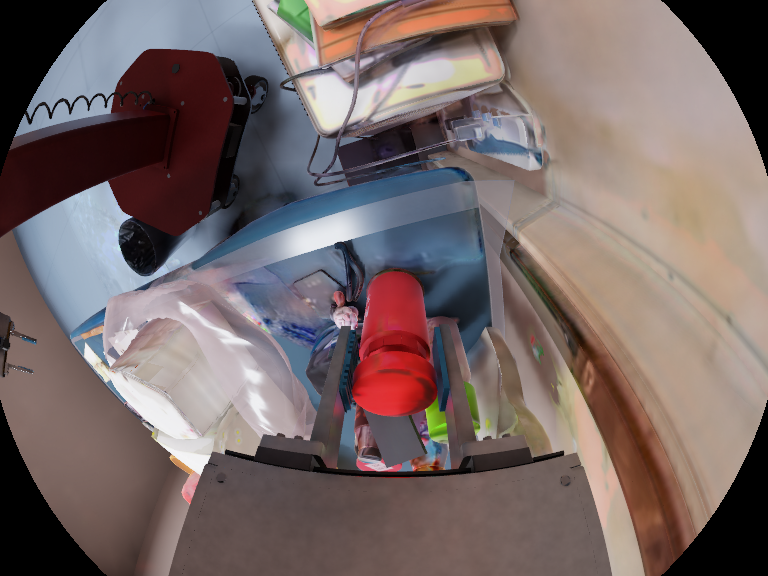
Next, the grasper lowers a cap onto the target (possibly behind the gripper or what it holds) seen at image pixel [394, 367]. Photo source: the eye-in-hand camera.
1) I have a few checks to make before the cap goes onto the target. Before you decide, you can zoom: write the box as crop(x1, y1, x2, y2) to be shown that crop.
crop(320, 260, 470, 410)
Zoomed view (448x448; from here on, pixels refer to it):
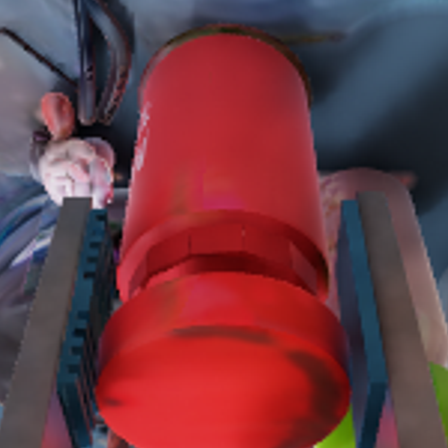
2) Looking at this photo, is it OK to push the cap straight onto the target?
Not yet. Shift the cap 0.0094 m further from the camera. Then push it straight on.
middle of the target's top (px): [223, 319]
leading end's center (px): [224, 355]
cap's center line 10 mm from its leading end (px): [223, 397]
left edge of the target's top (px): [127, 318]
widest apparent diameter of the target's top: 192 px
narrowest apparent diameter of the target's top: 125 px
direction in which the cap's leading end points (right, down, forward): [0.04, -0.54, 0.84]
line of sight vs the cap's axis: 52°
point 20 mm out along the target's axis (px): [223, 394]
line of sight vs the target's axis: 49°
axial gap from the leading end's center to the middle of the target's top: 0.0174 m
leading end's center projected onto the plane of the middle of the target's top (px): [224, 289]
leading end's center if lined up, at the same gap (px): [223, 384]
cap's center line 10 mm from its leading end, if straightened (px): [223, 396]
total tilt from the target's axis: 1°
